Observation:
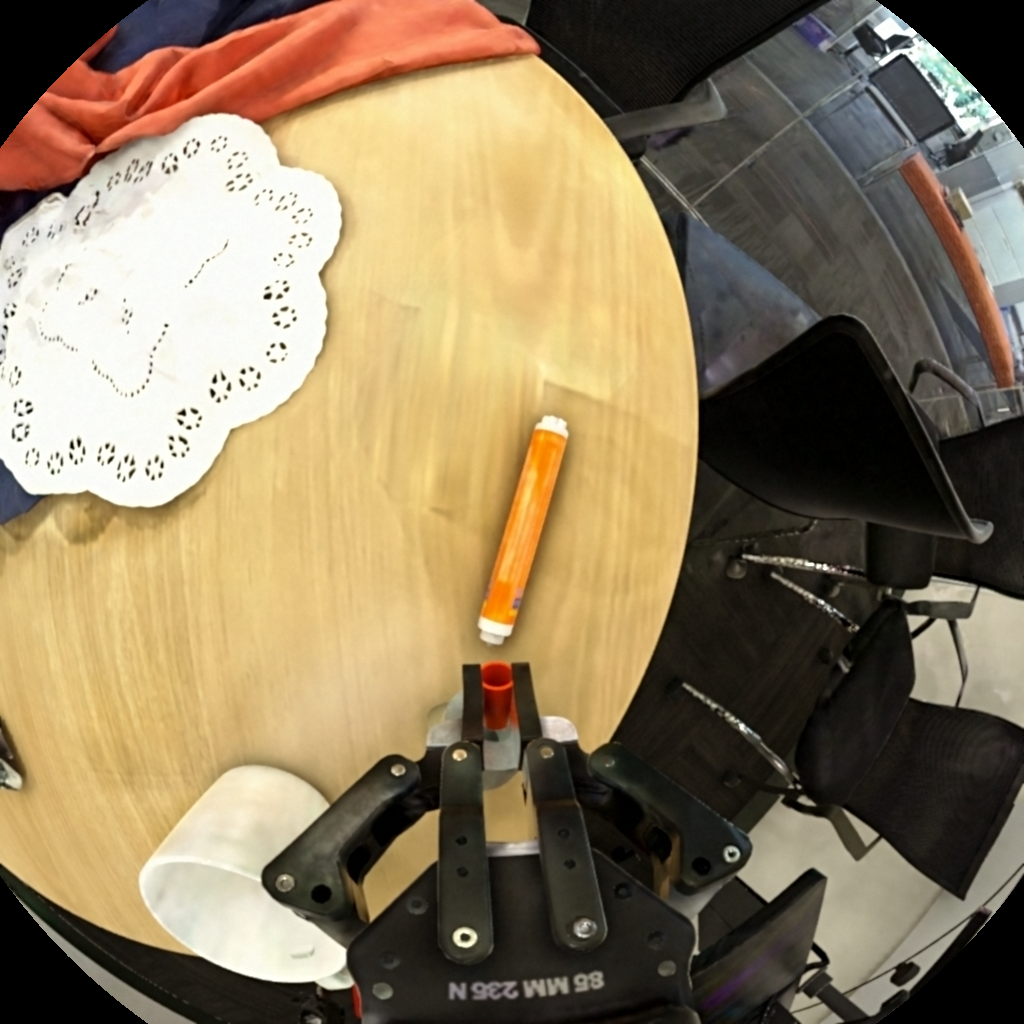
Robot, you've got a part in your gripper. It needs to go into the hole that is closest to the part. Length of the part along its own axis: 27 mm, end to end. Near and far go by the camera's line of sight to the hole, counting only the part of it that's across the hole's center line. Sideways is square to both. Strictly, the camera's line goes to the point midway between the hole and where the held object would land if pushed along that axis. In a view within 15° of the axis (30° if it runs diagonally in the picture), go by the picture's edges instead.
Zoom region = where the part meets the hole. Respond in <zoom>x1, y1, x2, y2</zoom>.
<zoom>450, 640, 580, 770</zoom>
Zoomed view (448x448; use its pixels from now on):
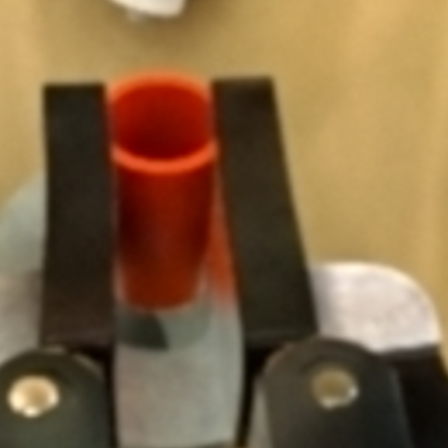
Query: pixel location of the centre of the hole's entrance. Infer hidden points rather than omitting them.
(150, 294)
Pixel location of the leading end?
(158, 279)
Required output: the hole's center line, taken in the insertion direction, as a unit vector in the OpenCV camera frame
[-0.33, 0.79, 0.52]
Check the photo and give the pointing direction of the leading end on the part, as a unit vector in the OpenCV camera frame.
[-0.03, 0.92, 0.40]
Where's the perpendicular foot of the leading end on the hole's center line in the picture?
(158, 283)
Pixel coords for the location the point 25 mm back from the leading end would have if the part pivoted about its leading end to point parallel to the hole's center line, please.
(229, 173)
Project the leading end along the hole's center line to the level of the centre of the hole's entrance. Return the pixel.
(150, 291)
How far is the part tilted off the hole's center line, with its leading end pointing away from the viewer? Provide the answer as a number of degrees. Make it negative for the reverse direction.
-1
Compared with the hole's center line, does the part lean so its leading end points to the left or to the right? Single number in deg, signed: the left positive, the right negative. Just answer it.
-19
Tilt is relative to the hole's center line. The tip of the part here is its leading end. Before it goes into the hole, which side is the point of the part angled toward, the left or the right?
It's angled toward the right.
